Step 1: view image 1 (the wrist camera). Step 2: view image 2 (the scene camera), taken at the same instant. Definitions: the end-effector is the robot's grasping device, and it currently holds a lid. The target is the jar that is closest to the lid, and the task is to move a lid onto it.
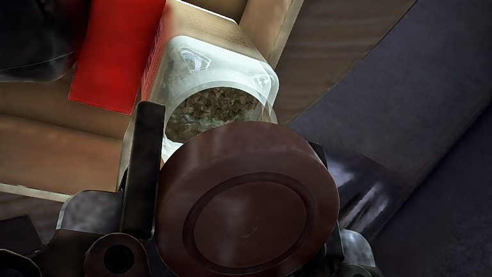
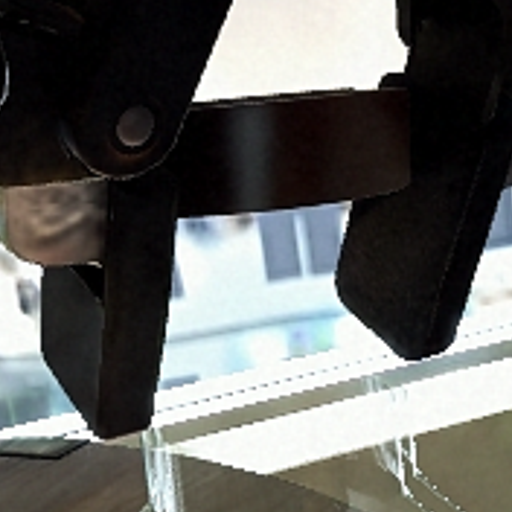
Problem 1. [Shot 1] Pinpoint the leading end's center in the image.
x=239, y=194

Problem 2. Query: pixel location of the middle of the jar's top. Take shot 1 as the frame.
x=219, y=138

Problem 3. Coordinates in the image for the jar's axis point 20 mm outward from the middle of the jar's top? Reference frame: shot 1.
x=230, y=171

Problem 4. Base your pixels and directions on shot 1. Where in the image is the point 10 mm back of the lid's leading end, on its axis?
x=248, y=221

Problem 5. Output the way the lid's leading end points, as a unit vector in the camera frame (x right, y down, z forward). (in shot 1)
[-0.23, -0.52, 0.82]

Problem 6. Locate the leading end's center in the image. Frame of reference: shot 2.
x=245, y=194

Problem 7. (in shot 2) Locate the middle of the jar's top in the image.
x=271, y=408

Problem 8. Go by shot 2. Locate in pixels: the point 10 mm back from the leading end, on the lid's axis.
x=240, y=119

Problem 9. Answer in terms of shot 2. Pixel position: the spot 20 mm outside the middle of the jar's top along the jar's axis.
x=251, y=270

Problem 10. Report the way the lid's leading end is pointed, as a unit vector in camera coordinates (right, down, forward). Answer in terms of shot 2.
[0.09, 0.96, 0.25]

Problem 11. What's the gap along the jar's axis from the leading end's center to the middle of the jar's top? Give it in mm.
30 mm

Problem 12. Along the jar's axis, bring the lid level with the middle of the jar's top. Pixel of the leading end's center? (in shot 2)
x=276, y=407

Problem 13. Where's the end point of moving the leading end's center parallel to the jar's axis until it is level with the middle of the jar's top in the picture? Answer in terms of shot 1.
x=221, y=139

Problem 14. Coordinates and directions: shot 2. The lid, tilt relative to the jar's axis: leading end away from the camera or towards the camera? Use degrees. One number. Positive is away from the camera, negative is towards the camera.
+1

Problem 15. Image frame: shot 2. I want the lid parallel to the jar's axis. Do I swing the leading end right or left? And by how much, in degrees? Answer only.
Right, 4 degrees

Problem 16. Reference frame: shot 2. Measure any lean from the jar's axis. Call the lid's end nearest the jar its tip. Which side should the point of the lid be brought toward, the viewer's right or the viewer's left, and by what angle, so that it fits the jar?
The viewer's right, 4°
